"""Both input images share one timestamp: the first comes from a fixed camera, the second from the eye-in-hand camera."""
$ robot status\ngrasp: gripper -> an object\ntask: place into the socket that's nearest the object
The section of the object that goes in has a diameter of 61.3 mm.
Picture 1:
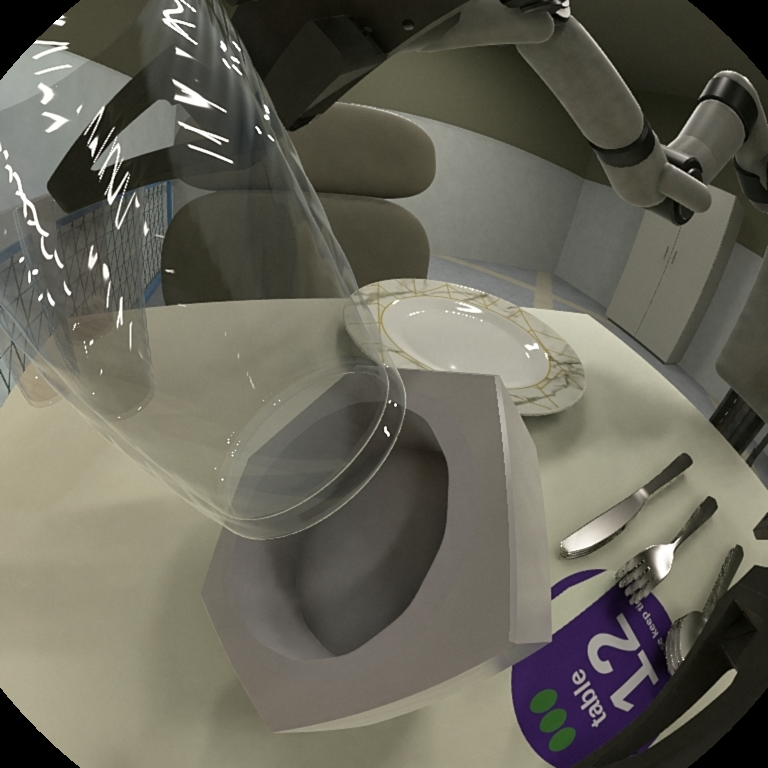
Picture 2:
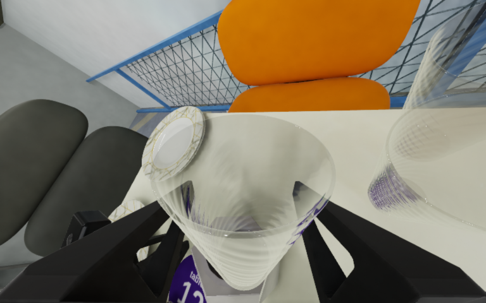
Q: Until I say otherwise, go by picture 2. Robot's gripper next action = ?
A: Tilt the object's tail end 9° away from the camera, pivoting on its leading end. Shift the object 12.1 mm left and 13.2 mm away from the camera. Then slide it straight in.
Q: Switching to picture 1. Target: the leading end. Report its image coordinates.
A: [303, 440]
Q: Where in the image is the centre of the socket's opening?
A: [316, 516]
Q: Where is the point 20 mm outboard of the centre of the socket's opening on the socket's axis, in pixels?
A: [247, 473]
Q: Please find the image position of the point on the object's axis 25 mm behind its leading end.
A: [239, 364]
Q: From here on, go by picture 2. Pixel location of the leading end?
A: [244, 256]
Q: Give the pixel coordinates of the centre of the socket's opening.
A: [233, 247]
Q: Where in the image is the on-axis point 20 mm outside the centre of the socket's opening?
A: [233, 237]
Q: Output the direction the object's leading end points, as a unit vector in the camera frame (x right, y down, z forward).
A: [0.01, 0.79, 0.61]
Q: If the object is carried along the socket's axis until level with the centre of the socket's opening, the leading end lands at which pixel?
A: [243, 259]
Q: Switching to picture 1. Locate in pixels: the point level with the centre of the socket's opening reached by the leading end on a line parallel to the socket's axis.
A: [322, 455]
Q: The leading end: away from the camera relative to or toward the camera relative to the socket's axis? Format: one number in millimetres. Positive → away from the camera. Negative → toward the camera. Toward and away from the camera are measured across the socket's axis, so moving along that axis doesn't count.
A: 11.9
